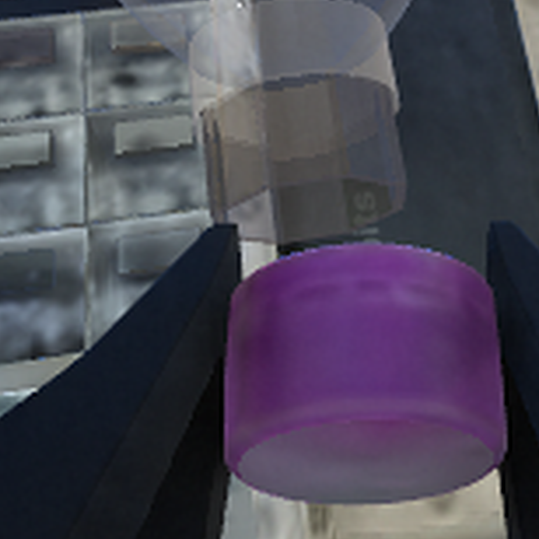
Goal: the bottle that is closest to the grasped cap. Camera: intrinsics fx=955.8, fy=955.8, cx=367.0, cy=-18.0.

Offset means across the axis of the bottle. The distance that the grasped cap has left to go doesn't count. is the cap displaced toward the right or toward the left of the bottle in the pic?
toward the right

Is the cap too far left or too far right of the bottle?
right

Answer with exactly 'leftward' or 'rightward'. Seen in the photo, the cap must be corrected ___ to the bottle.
leftward

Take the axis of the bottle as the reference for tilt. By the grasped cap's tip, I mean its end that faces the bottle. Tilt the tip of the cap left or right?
Left

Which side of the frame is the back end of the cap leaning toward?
Left

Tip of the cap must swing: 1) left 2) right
1

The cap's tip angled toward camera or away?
away
